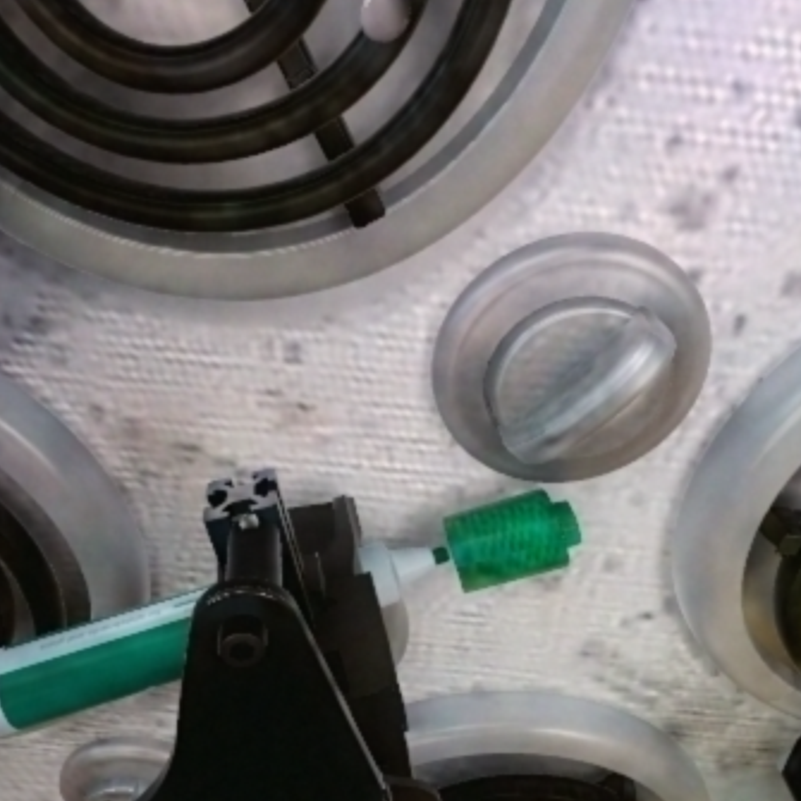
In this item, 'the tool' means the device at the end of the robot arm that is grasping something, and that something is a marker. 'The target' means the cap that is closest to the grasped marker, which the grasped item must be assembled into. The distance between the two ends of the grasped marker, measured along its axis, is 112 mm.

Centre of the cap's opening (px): (452, 555)
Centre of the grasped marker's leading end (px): (447, 553)
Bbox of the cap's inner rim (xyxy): [443, 524, 461, 586]
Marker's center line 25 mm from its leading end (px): (341, 586)
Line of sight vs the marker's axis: 80°
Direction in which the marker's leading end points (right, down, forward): [0.96, -0.27, 0.10]
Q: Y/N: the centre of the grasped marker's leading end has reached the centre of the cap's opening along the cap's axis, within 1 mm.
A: Yes
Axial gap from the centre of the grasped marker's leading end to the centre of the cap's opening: 0.9 mm
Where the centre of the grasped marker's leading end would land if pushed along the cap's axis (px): (451, 552)
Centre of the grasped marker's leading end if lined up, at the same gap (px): (448, 556)
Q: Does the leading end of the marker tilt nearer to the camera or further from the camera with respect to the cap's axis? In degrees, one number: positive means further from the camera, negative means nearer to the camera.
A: 11
